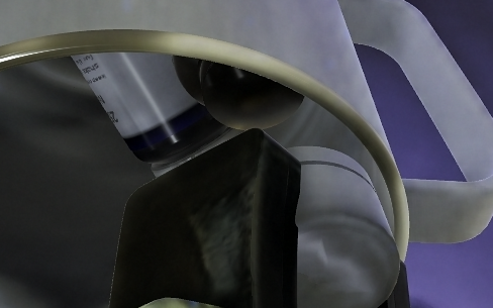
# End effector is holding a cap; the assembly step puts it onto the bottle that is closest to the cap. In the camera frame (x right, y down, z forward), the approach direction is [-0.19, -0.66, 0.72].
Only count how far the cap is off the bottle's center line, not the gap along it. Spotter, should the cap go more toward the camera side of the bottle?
No

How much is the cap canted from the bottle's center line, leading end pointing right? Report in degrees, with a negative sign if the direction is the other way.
-3

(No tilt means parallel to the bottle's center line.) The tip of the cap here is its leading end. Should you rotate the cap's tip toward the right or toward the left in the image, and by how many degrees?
Toward the right, 3°

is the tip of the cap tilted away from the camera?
yes

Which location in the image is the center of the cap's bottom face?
(293, 210)

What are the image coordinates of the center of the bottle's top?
(255, 90)

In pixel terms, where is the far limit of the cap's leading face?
(305, 266)

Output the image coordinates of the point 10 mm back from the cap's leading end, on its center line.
(310, 264)

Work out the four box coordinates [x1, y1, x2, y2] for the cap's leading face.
[210, 144, 373, 270]

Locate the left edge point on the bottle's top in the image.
(203, 101)

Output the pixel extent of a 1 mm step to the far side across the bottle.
5.2

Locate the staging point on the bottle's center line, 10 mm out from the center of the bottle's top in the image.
(263, 132)

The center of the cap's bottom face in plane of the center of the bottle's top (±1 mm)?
no

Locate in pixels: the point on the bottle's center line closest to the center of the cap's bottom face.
(281, 222)

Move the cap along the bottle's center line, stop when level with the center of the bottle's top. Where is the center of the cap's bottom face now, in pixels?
(264, 79)
